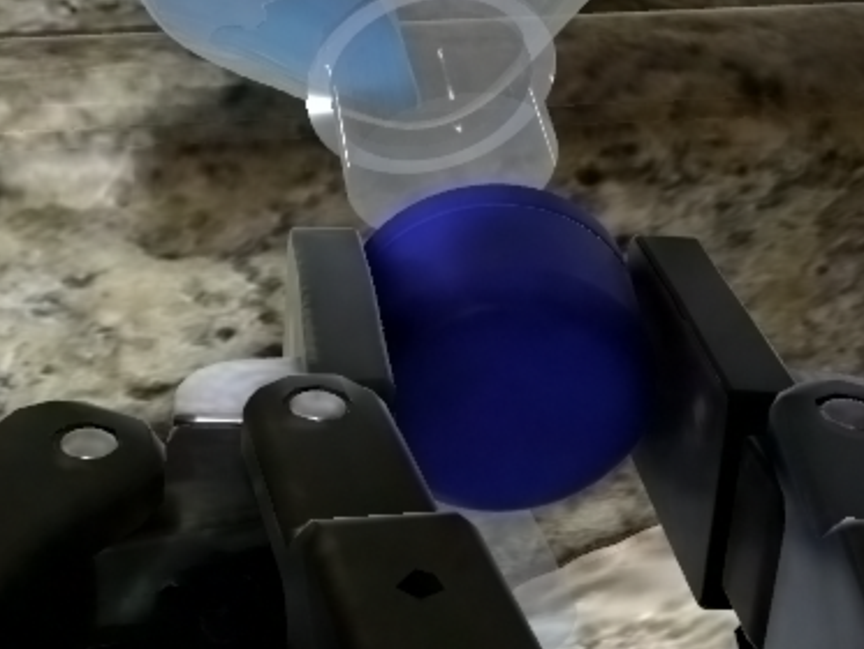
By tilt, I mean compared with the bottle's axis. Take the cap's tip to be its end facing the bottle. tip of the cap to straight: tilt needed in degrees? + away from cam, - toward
-18°
